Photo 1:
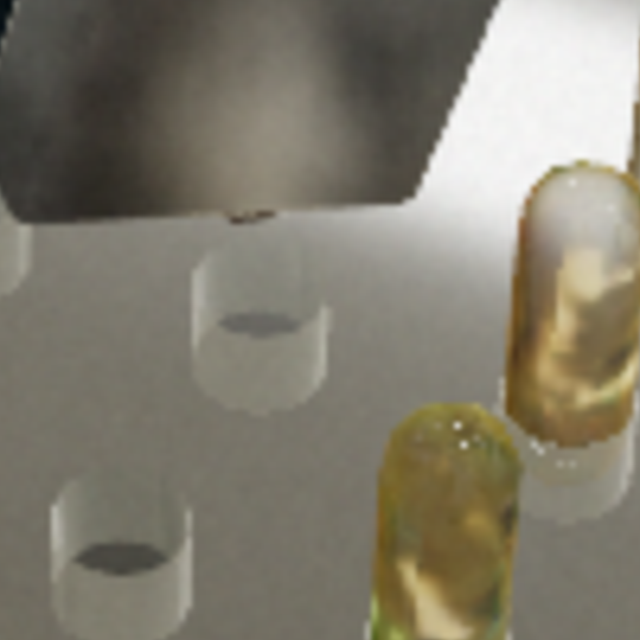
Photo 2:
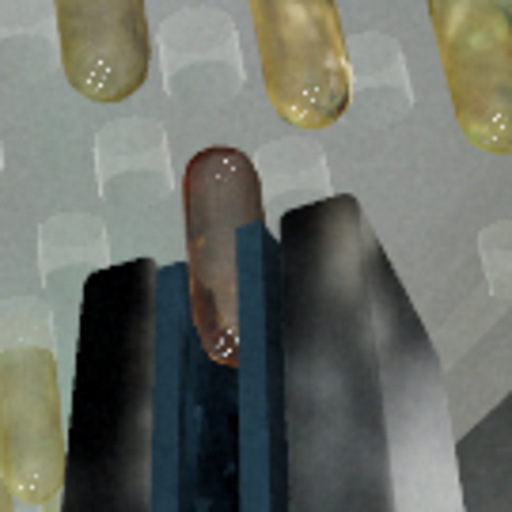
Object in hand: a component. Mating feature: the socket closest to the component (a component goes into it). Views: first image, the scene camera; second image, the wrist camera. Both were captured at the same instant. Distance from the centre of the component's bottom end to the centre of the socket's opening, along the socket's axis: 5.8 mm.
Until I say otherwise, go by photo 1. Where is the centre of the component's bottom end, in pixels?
(231, 204)

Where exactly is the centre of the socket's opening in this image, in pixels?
(261, 285)

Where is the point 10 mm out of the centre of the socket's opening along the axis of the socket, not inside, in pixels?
(266, 139)

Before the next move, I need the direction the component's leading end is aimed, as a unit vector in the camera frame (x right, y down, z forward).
[-0.18, 0.65, 0.74]

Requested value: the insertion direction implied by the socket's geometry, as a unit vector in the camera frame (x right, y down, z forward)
[-0.04, 0.61, 0.79]

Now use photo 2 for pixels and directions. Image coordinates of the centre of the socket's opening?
(205, 84)

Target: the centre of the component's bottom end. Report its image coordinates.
(217, 154)

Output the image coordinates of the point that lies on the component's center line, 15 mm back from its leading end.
(233, 307)

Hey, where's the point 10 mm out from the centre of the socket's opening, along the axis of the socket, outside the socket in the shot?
(222, 189)

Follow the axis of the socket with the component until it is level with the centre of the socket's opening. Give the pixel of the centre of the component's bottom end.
(207, 94)

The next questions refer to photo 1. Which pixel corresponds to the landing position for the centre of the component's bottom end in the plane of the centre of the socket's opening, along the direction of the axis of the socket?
(228, 288)

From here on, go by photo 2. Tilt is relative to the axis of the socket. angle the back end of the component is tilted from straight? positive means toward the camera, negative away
+8.1°

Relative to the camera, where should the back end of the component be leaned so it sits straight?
Away from the camera

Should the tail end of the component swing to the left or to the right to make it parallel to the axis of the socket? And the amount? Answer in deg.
Right, 2.7°

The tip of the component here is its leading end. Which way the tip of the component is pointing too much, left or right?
It points too much to the right.

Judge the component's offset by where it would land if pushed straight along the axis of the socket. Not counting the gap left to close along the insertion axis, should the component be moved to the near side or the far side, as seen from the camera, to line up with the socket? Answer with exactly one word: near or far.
near

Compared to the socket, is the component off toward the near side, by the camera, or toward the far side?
Toward the far side, 2 mm.

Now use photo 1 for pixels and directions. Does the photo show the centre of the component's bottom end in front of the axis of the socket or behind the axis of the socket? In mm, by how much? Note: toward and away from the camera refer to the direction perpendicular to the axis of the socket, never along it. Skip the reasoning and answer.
0 mm
